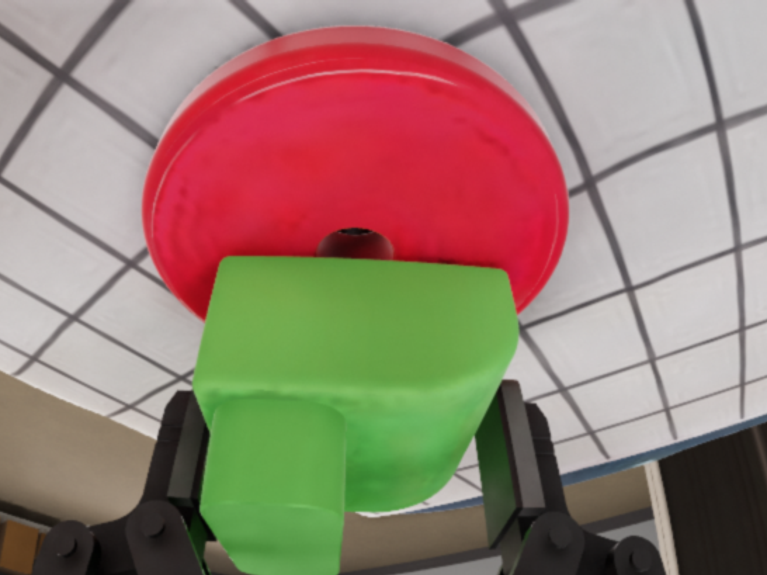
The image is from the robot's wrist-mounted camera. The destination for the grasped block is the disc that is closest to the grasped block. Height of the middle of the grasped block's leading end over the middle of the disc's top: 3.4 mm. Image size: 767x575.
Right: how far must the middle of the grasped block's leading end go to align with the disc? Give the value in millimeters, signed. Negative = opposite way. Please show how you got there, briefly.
Leading end at (358, 347), disc at (354, 257)
Gap along the axis ≈ 3.4 mm
Pushed straight on, it lands at (358, 337)
Its miss has a component of 3.6 px right
Scale that way ≈ 4.09 px/mm
Offset = 3.6 / 4.09 = 0.9 mm
So: -0.9

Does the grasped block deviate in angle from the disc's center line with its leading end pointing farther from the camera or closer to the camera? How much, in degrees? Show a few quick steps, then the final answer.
If it were straight, the grasped block would be seen about 55° from end-on
It's seen about 53° from end-on
Its tail end leans 55 - 53 = 2° closer to the camera, so its leading end points farther from the camera
So: 2° farther

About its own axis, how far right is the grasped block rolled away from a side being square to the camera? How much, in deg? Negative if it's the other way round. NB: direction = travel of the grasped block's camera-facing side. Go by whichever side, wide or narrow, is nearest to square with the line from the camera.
3

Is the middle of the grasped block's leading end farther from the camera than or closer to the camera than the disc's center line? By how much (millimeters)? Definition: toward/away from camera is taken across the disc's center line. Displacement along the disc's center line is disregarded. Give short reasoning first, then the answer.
Leading end at (358, 347), disc at (354, 257)
Gap along the axis ≈ 3.4 mm
Pushed straight on, it lands at (358, 337)
Its miss has a component of 78.9 px farther from the camera
Scale that way ≈ 2.61 px/mm
Offset = 78.9 / 2.61 = 30.2 mm
So: 30.2 mm farther

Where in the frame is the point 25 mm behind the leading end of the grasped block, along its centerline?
(357, 431)

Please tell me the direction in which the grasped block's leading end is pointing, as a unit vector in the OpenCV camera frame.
[0.02, -0.86, 0.51]

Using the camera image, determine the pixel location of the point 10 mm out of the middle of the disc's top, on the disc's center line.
(354, 291)
